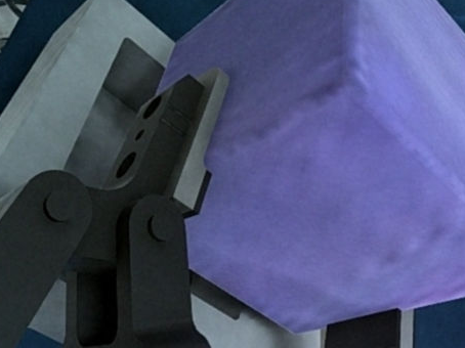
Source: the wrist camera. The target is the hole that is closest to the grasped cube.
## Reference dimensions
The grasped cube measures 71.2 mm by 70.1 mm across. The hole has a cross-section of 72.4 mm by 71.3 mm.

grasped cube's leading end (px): (230, 179)
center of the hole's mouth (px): (178, 169)
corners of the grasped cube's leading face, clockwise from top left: (174, 42), (309, 154), (295, 337), (104, 219)
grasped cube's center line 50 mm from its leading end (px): (363, 111)
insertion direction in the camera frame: [-0.69, 0.44, 0.58]
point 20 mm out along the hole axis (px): (220, 145)
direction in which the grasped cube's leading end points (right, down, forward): [-0.67, 0.44, 0.60]
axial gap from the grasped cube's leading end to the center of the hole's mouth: 14.6 mm
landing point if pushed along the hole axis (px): (199, 194)

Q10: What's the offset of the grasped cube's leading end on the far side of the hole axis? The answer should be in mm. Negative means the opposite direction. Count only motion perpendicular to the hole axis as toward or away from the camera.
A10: 3.3

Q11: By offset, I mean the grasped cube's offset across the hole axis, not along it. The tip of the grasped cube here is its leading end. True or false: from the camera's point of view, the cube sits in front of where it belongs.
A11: False

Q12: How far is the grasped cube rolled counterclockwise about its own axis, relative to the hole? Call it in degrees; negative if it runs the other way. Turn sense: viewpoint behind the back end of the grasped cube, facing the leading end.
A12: -1

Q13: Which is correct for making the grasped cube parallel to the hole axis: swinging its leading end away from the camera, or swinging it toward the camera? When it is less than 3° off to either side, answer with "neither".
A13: neither

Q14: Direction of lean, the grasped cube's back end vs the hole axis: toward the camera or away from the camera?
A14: toward
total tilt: 2°
